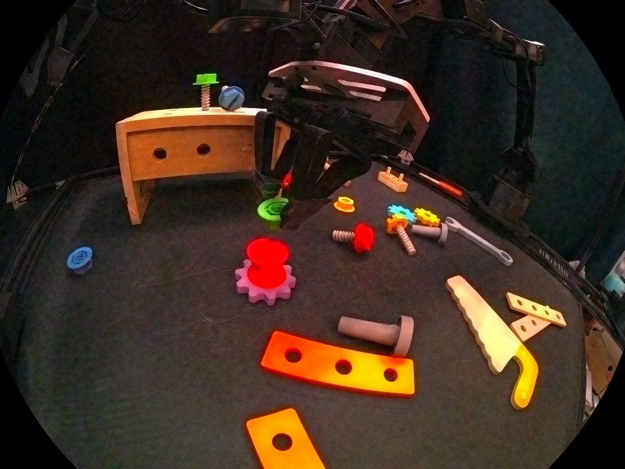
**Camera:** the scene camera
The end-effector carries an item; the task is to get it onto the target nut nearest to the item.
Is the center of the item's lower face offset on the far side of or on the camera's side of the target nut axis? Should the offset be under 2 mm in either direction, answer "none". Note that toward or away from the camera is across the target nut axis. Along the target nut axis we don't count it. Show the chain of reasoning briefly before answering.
Lower end at [278, 220], target nut at [267, 250]
Gap along the axis ≈ 16.8 mm
Pushed straight on, it lands at [277, 236]
Its miss has a component of 14.6 px away from the camera
Scale that way ≈ 0.7 px/mm
Offset = 14.6 / 0.7 = 20.9 mm
=> Far side
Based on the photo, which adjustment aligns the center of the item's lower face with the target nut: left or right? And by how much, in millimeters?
Left, 6.7 mm
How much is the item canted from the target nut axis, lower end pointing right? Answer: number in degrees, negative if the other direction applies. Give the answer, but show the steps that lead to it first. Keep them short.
Lower end at [278, 220]
10 mm back along its center line: [278, 210]
If it were straight, that would be at [280, 210]
The difference has a component of 1.6 px left
At about 1.21 px/mm, that's 1.6 / 1.21 = 1.3 mm
Its rear end leans asin(1.3 / 10) = 7° that way, so its lower end points right
=> +7
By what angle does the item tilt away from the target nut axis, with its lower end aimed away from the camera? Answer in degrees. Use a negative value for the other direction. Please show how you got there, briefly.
If it were straight, the item would be seen about 59° from end-on
It's seen about 55° from end-on
Its rear end leans 59 - 55 = 4° towards the camera, so its lower end points away from the camera
=> +4
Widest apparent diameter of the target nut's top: 43 px
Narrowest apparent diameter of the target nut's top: 27 px
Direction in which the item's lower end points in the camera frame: [-0.05, 0.78, 0.63]
